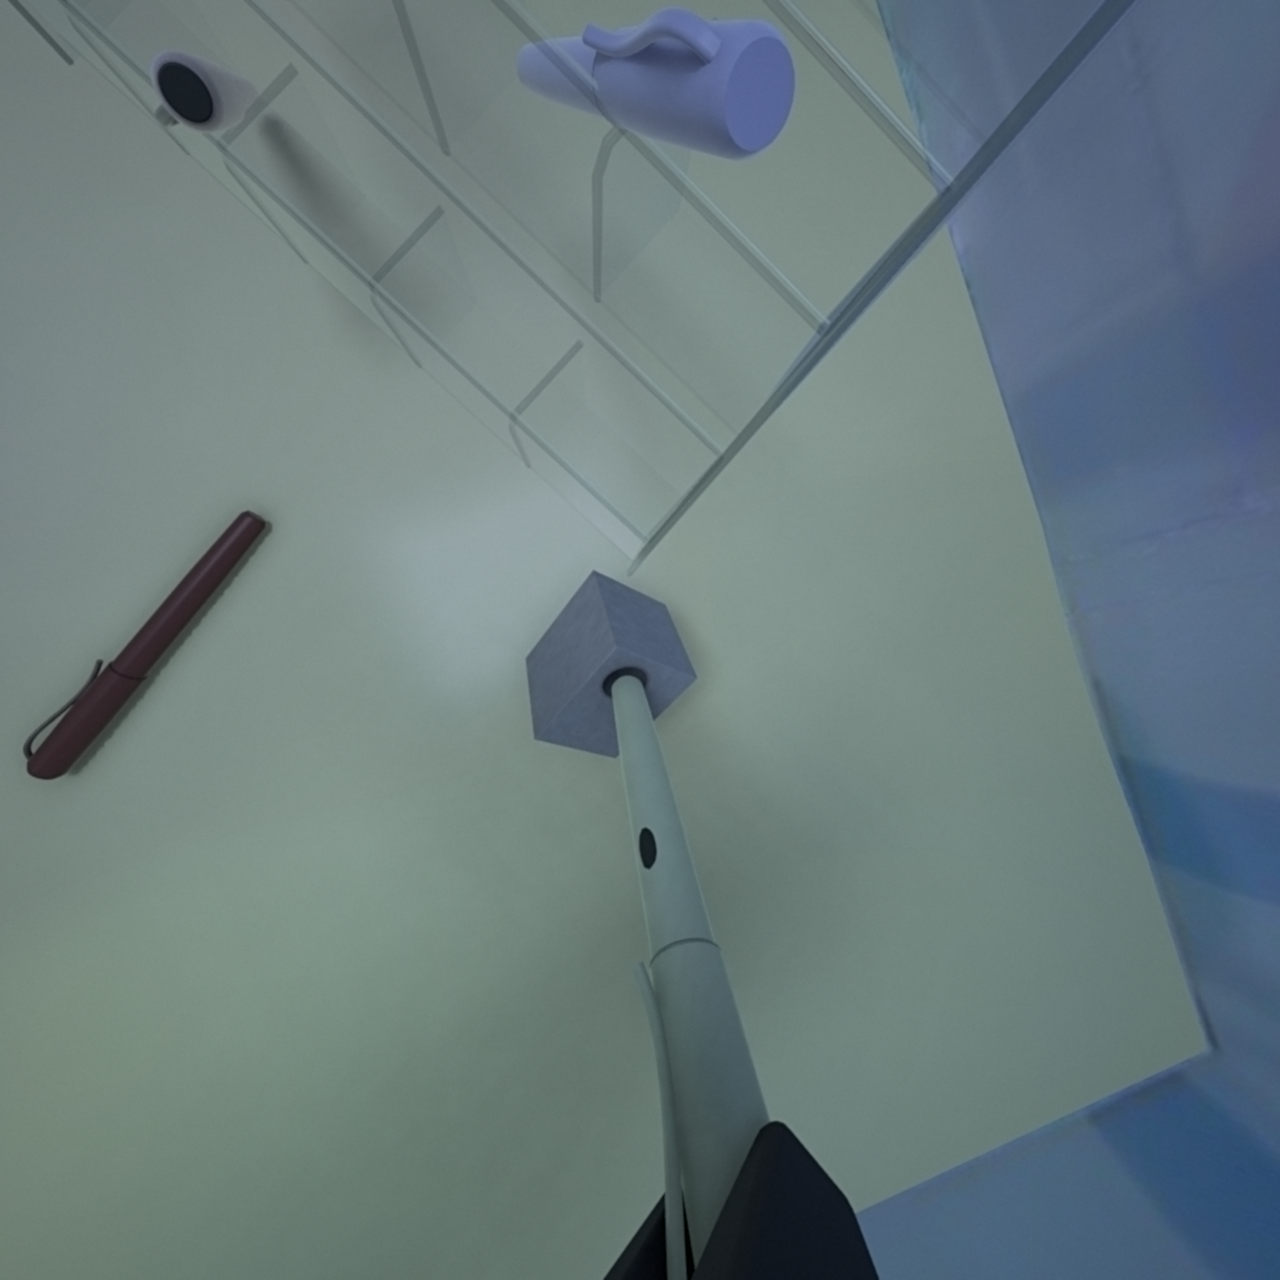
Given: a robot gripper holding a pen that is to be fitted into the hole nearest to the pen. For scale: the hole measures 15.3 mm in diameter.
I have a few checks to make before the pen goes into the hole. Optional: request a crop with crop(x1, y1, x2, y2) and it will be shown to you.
crop(530, 630, 710, 810)
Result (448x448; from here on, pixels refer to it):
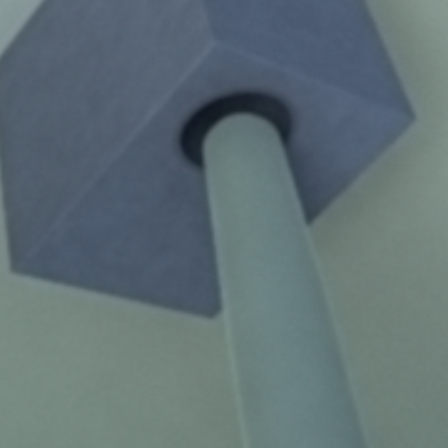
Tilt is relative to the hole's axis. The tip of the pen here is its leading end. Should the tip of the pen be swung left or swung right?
It should be swung left.
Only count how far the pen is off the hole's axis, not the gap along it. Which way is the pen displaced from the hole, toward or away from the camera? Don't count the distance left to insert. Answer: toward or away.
toward
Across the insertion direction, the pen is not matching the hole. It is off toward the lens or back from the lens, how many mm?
Toward the lens, 2.1 mm.
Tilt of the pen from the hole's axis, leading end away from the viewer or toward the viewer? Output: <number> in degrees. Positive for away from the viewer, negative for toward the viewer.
+13
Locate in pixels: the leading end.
[239, 137]
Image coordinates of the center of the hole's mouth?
[236, 132]
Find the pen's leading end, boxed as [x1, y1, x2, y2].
[204, 108, 275, 166]
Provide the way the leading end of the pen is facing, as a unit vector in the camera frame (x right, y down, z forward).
[-0.15, -0.51, 0.85]
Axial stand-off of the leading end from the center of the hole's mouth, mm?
2.7 mm
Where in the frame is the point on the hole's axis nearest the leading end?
[240, 147]
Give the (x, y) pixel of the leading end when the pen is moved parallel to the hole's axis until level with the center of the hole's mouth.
[235, 122]
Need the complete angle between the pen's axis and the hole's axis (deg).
13°
